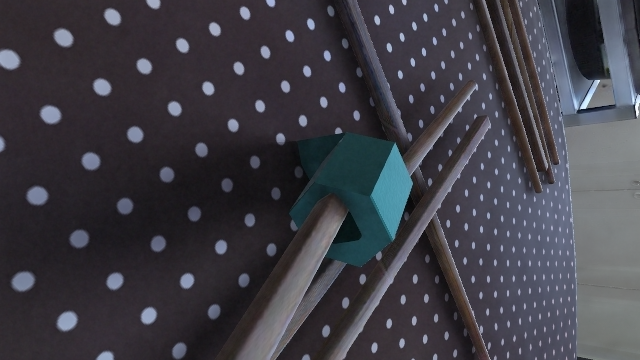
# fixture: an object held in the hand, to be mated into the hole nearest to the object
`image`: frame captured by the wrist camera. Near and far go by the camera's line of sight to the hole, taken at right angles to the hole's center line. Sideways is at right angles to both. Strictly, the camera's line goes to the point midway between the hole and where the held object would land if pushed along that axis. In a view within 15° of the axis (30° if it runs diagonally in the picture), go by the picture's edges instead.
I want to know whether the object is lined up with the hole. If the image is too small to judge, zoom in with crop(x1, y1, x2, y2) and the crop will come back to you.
crop(250, 90, 450, 290)
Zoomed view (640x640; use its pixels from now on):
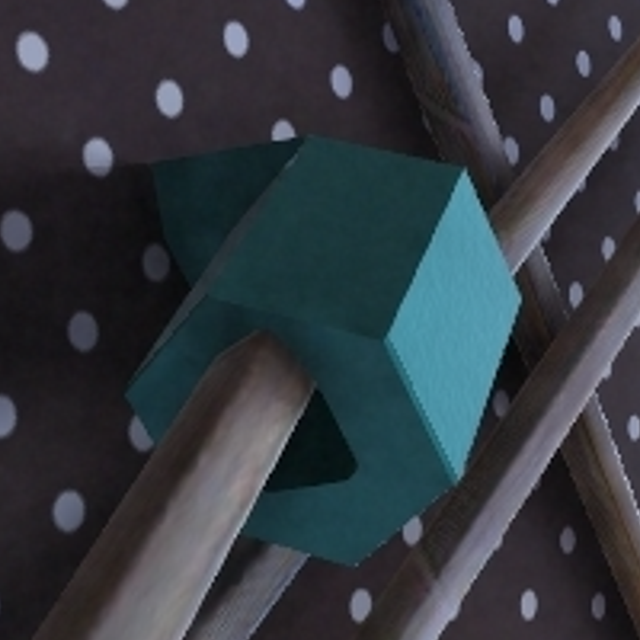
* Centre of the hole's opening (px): (284, 438)
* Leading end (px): (266, 370)
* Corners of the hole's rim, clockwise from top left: (203, 398), (313, 377), (366, 478), (256, 494)
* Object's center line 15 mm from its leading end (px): (196, 487)
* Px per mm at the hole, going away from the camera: 9.3
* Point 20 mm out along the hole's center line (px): (190, 621)
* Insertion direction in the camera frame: [0.35, -0.54, 0.77]

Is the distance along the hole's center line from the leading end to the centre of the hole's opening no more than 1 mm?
Yes
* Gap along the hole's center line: 0.000 m
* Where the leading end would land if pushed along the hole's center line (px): (267, 368)
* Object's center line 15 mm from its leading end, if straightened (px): (194, 499)

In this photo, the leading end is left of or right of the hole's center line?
Left

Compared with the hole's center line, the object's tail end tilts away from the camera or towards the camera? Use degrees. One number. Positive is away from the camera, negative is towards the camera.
-4

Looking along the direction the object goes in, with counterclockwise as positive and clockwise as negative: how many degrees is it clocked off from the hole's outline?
16°

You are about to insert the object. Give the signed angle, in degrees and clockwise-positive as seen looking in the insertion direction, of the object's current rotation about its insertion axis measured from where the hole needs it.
-16°

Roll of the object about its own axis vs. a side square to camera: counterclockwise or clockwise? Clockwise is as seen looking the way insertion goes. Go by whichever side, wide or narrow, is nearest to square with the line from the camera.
Clockwise

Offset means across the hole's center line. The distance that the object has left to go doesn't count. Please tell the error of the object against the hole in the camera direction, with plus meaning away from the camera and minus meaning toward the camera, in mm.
-6 mm
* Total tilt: 4 degrees
